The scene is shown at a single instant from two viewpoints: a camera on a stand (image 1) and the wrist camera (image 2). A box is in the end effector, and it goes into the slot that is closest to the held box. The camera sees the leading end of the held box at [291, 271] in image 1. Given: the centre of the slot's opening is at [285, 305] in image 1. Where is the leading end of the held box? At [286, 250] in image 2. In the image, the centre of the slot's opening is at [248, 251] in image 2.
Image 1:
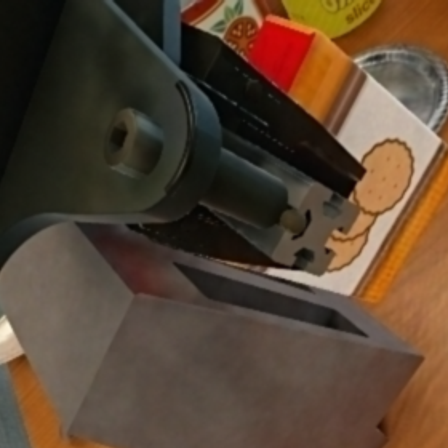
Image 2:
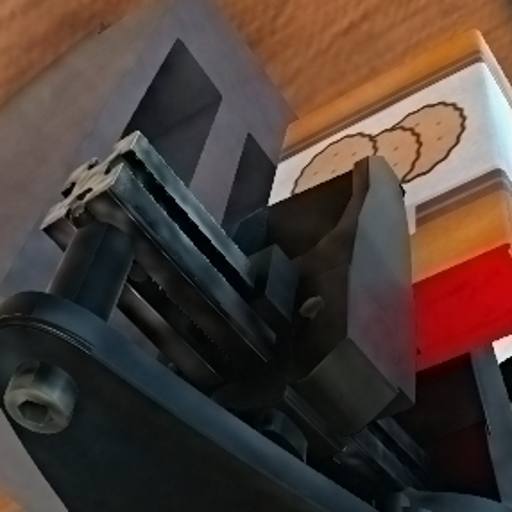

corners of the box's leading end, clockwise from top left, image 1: [169, 225], [344, 279], [380, 305], [207, 259]
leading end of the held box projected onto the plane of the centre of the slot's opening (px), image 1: [273, 302]

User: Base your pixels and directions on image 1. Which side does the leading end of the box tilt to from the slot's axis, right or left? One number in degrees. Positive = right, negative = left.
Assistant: 2

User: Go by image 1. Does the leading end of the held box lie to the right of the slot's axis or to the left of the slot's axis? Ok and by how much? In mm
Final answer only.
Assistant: left, 3.4 mm

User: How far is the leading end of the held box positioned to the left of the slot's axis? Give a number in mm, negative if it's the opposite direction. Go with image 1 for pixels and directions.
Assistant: 3.4

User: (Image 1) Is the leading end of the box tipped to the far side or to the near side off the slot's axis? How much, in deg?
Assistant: far side, 1°
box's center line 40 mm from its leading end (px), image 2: [472, 163]
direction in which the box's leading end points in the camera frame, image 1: [-0.46, 0.83, 0.32]

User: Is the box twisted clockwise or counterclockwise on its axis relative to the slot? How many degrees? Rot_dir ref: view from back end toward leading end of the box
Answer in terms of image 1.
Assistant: 0°
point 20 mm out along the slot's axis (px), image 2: [331, 210]
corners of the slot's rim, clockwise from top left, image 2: [248, 130], [290, 185], [252, 413], [187, 349]
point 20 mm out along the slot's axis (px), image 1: [322, 244]
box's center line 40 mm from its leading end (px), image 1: [367, 130]
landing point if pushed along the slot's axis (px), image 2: [245, 270]

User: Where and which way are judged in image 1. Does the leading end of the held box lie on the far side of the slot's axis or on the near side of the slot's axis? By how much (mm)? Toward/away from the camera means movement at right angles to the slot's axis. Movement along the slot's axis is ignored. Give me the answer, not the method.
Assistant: near side, 4.7 mm

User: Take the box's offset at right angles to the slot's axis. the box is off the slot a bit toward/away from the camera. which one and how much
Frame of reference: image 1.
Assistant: toward, 4.7 mm

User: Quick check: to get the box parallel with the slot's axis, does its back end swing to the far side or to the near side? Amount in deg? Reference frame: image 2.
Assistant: far side, 2°

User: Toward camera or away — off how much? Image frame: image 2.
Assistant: 4.9 mm toward the camera.

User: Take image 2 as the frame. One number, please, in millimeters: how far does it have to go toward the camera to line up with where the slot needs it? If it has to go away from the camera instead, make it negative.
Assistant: -4.9 mm

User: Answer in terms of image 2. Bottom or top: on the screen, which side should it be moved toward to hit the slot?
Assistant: top

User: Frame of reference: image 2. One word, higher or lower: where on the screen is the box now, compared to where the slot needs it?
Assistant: lower
